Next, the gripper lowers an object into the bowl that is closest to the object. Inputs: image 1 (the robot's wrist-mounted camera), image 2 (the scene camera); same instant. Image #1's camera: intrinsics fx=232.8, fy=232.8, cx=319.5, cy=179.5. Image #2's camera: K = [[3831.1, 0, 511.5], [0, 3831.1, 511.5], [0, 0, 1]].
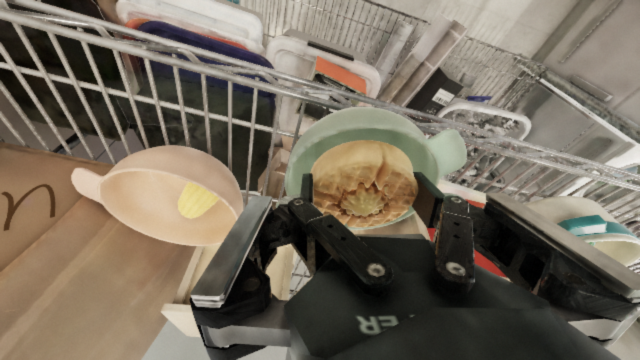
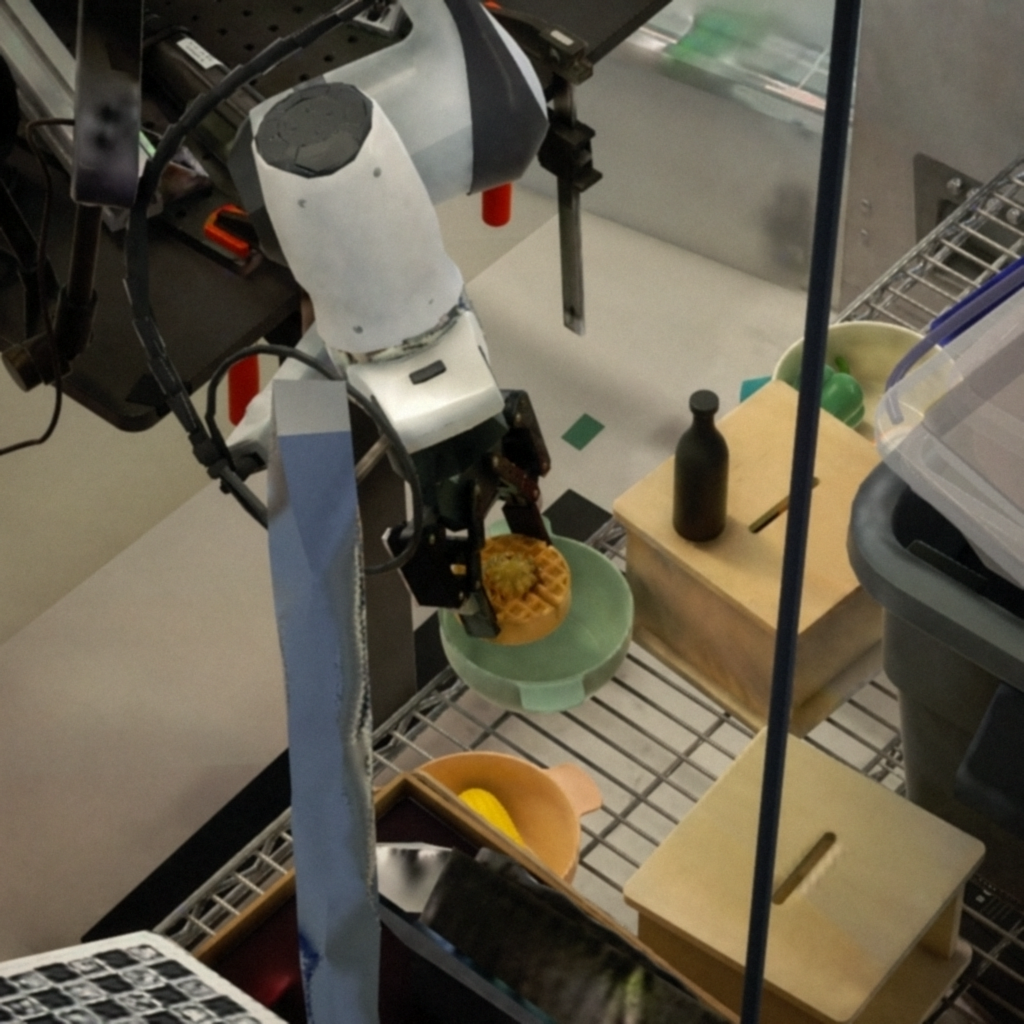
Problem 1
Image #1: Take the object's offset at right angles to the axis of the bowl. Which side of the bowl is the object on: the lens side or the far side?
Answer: the lens side

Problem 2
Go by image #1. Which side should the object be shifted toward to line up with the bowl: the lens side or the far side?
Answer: the far side
